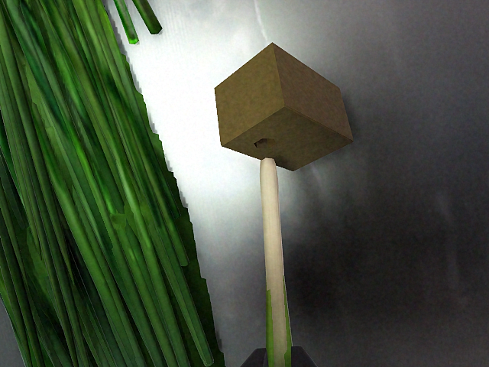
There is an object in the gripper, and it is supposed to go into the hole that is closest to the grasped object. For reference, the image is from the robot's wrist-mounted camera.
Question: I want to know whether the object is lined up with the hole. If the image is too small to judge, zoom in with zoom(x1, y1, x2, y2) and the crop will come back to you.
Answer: zoom(200, 120, 340, 260)
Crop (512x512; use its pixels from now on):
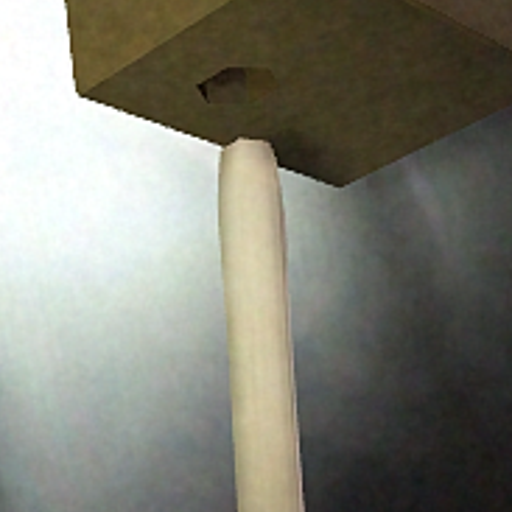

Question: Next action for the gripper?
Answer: Tilt the object's rear end 5° right and 11° farther from the camera, pivoting on its leading end. Then slide it straight in.
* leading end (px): (247, 144)
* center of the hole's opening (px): (238, 86)
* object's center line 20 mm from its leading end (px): (258, 310)
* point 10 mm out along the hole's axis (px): (252, 170)
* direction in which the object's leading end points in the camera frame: [-0.02, -0.83, 0.55]
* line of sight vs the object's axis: 53°
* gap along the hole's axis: 7.1 mm
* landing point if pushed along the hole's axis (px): (237, 85)
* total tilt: 12°
